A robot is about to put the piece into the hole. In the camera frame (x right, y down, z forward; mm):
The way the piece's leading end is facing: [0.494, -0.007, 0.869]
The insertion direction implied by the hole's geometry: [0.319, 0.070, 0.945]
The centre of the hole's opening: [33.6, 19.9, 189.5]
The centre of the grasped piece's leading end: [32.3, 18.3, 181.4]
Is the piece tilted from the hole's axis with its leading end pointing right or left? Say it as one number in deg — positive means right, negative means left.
+11
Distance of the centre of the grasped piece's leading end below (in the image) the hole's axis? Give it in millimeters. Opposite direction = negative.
-1.0
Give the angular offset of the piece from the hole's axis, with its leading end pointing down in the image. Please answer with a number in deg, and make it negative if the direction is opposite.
-4
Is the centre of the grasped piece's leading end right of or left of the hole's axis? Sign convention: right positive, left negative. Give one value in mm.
+1.4
